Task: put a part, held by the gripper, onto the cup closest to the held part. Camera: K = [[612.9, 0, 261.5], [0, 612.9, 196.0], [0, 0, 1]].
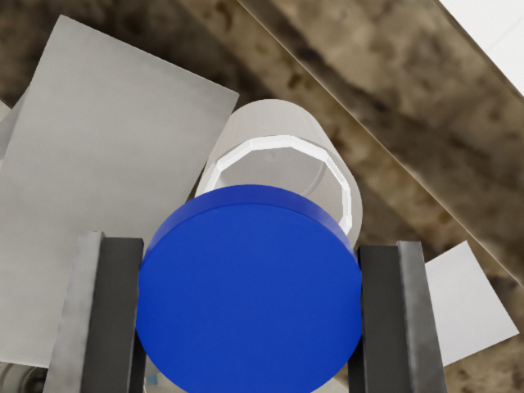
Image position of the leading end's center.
(250, 287)

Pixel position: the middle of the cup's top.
(277, 214)

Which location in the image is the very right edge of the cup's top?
(353, 210)

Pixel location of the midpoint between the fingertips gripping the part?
(250, 252)

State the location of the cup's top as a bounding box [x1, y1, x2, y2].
[202, 142, 351, 280]

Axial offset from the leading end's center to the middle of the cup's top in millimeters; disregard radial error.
34 mm

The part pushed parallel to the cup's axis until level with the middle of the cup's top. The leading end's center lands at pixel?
(250, 223)

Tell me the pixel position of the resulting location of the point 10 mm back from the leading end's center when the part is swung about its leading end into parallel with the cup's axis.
(250, 312)

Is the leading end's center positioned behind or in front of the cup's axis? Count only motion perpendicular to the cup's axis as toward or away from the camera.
behind

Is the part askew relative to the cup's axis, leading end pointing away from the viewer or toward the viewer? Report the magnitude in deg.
0°

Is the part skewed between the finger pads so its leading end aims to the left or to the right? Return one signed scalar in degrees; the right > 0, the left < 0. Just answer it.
0
